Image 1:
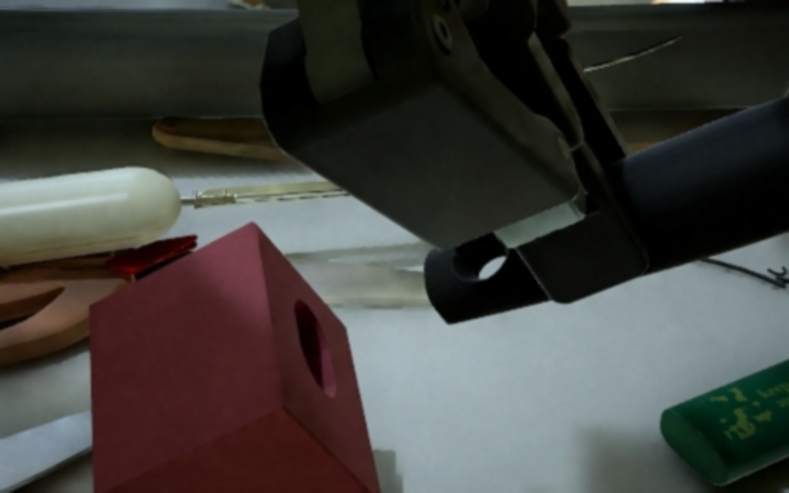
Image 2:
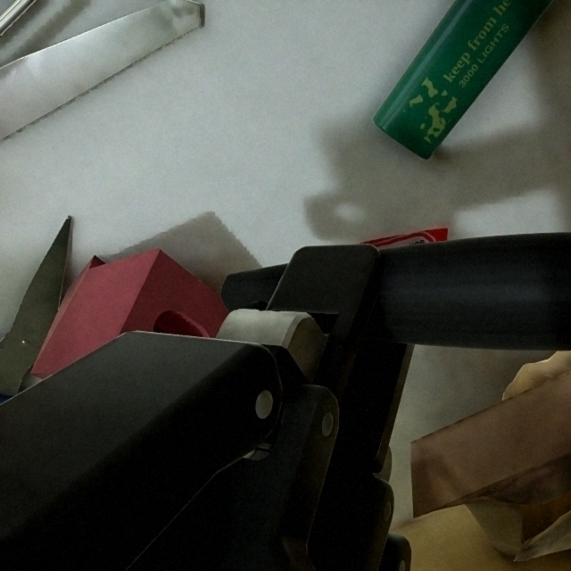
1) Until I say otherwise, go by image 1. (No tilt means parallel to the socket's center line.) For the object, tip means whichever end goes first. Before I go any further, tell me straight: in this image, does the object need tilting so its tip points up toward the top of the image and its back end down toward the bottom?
No
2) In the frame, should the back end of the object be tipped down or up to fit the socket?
up
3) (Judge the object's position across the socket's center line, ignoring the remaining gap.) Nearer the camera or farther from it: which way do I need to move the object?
Nearer the camera.
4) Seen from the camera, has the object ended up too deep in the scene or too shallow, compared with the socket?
Too deep
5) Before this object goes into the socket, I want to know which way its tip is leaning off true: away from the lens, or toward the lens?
Away from the lens
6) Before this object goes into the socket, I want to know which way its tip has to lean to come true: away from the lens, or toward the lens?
Toward the lens
